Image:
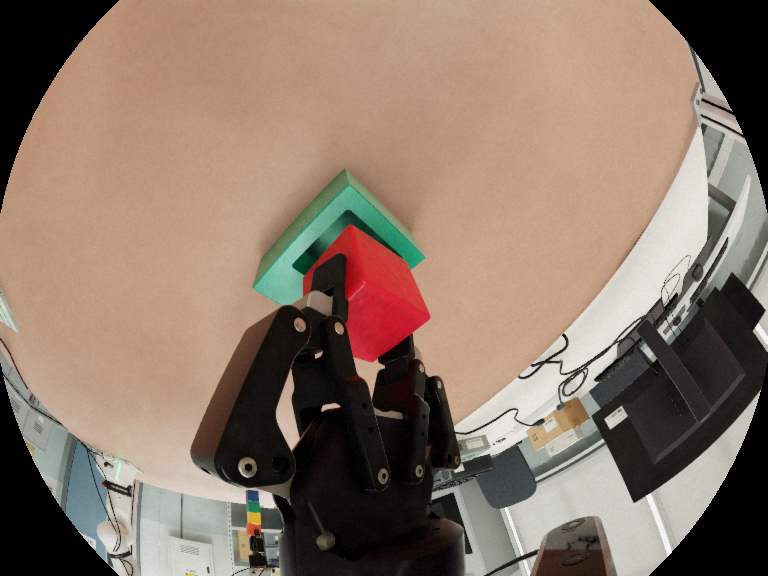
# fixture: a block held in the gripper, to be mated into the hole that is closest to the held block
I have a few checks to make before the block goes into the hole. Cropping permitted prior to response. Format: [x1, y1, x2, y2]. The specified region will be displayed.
[240, 170, 450, 380]
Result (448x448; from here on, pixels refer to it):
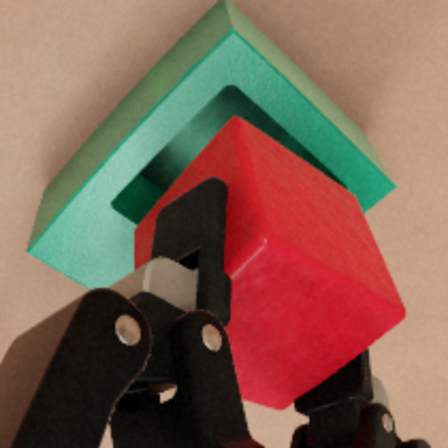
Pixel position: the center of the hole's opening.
[231, 196]
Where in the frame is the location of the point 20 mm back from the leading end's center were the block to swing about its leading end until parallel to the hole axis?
[254, 254]
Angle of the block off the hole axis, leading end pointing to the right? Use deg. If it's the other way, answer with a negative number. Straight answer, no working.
-1
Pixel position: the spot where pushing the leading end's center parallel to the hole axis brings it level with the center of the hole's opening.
[242, 195]
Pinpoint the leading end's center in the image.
[245, 211]
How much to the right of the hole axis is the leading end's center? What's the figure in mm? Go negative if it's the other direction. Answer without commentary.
3.4
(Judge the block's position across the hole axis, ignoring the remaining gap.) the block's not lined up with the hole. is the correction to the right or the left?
to the left
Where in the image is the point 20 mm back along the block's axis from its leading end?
[255, 257]
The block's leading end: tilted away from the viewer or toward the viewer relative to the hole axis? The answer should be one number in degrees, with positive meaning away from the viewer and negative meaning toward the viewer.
-4
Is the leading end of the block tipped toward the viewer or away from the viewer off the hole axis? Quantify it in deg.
Toward, 4 deg
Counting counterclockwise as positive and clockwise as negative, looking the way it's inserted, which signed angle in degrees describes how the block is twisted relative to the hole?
6°
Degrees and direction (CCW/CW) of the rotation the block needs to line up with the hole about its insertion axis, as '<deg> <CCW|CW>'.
6 CW
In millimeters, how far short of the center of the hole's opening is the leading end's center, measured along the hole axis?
8.1 mm
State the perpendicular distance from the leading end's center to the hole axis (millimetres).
3.4 mm
